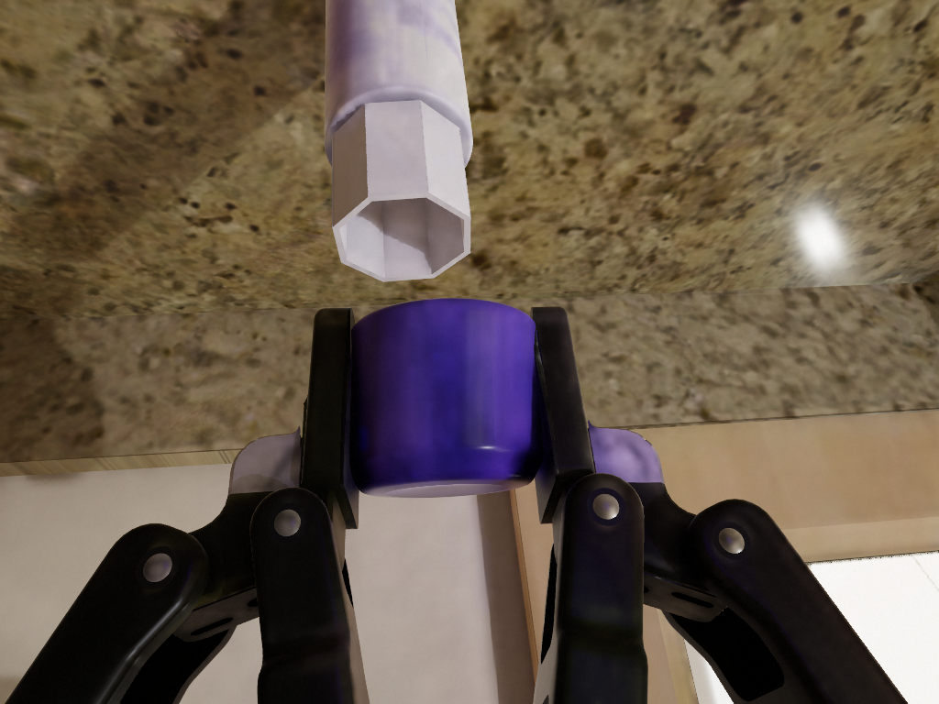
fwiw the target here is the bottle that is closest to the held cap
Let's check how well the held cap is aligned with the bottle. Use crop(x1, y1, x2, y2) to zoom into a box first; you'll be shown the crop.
crop(250, 30, 720, 500)
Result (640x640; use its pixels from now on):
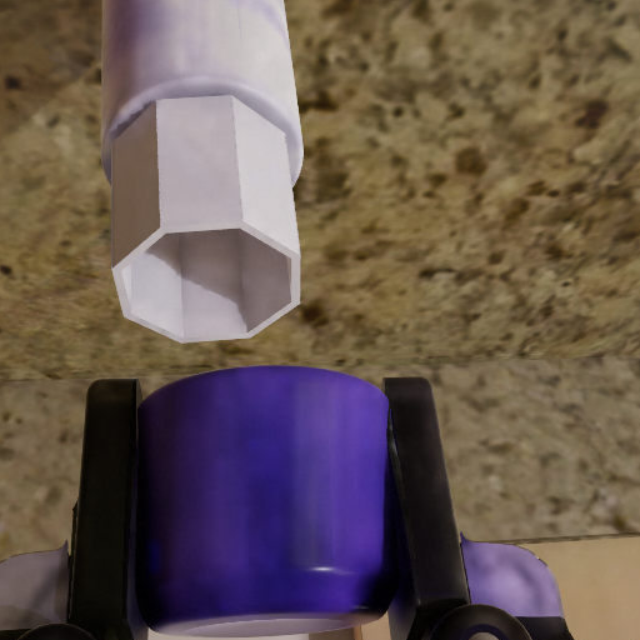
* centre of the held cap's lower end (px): (263, 406)
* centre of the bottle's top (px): (209, 287)
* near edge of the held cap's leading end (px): (261, 360)
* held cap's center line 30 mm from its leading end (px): (272, 617)
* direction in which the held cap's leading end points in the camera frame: [-0.05, -0.96, 0.28]
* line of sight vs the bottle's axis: 51°
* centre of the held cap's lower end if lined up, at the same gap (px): (218, 425)
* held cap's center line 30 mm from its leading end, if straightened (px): (281, 604)
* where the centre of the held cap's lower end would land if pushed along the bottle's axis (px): (250, 267)
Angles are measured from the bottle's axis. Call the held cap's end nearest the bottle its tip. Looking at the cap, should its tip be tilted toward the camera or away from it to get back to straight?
away
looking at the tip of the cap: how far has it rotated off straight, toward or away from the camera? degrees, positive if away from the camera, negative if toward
-13°
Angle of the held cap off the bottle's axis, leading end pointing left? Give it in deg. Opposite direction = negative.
-2
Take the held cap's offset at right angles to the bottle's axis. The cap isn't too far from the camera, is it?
No, it isn't.
